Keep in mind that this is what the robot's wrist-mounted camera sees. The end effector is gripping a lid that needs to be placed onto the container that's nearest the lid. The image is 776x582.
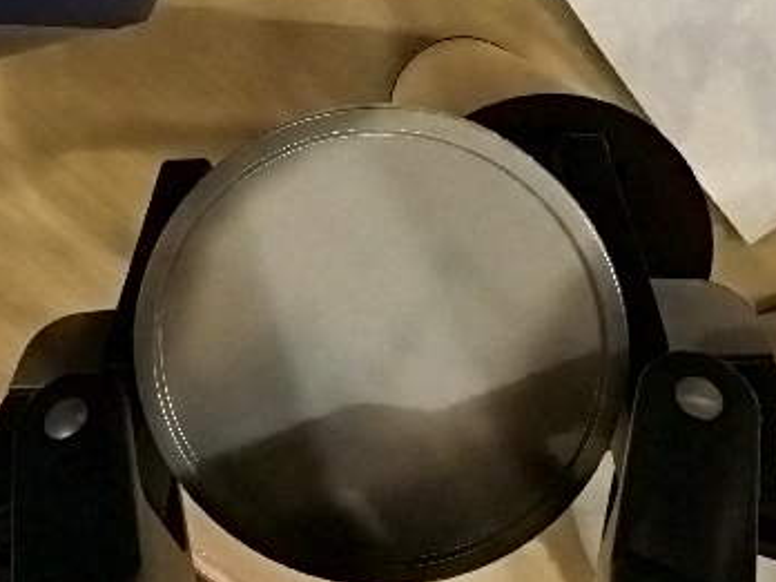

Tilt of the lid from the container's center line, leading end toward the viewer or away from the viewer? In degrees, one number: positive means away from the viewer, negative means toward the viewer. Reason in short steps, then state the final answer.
Leading end at [380, 332]
10 mm back along its center line: [376, 367]
If it were straight, that would be at [378, 373]
The difference has a component of 6.5 px toward the viewer
At about 8.61 px/mm, that's 6.5 / 8.61 = 0.8 mm
Its tail end leans asin(0.8 / 10) = 5° that way, so its leading end points away from the viewer
Answer: 5
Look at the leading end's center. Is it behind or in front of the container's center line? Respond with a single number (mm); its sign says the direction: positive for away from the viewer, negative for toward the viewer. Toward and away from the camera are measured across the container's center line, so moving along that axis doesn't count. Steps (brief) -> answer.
Leading end at [380, 332], container at [546, 257]
Gap along the axis ≈ 31.2 mm
Pushed straight on, it lands at [385, 247]
Its miss has a component of 49.4 px toward the viewer
Scale that way ≈ 5.83 px/mm
Offset = 49.4 / 5.83 = 8.5 mm
Answer: -8.5
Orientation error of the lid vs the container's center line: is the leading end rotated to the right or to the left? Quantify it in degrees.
0°
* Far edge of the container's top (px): [583, 406]
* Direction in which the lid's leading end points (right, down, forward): [0.04, -0.10, 0.99]
